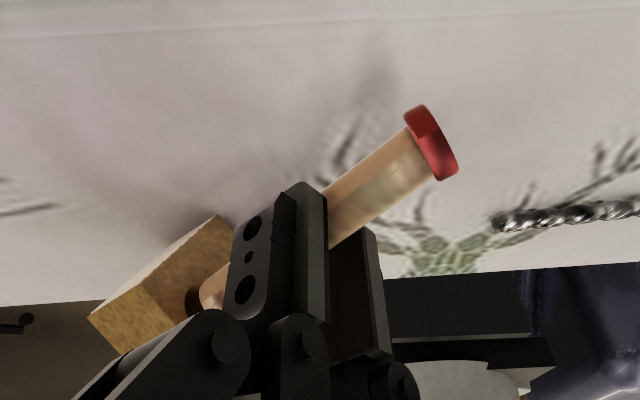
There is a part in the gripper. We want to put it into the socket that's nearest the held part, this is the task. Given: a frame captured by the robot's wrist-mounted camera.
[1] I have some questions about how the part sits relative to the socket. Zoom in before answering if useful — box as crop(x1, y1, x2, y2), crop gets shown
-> crop(150, 260, 250, 360)
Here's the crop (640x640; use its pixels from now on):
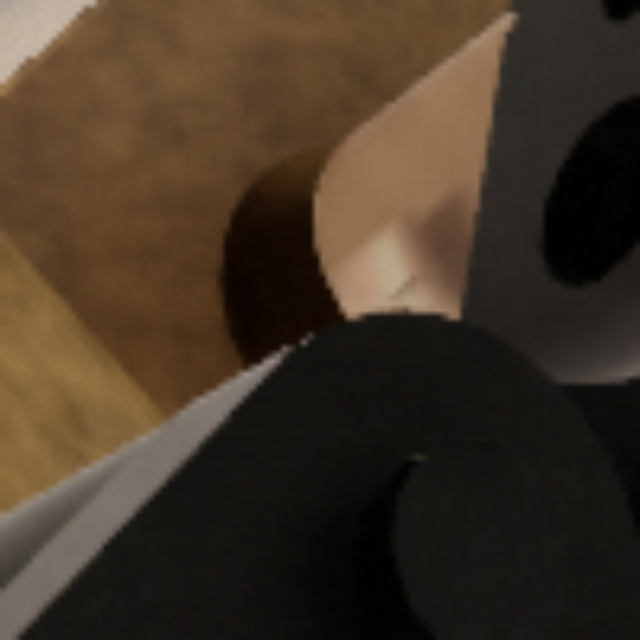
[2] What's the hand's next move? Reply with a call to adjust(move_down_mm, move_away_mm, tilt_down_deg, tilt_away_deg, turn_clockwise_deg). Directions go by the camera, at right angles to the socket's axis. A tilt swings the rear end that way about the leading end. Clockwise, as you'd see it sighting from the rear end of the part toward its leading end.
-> adjust(-0.1, 0.9, 7, -6, 0)
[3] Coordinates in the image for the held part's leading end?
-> (423, 260)
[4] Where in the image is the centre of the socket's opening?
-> (352, 294)
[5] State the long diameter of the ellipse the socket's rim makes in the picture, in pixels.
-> 307 px
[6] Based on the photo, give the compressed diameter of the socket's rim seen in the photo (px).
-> 245 px
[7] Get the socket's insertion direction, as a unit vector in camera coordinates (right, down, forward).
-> [-0.74, 0.43, 0.51]
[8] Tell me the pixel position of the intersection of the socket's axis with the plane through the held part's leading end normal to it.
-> (435, 252)
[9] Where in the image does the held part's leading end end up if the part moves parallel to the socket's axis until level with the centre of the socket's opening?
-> (340, 302)
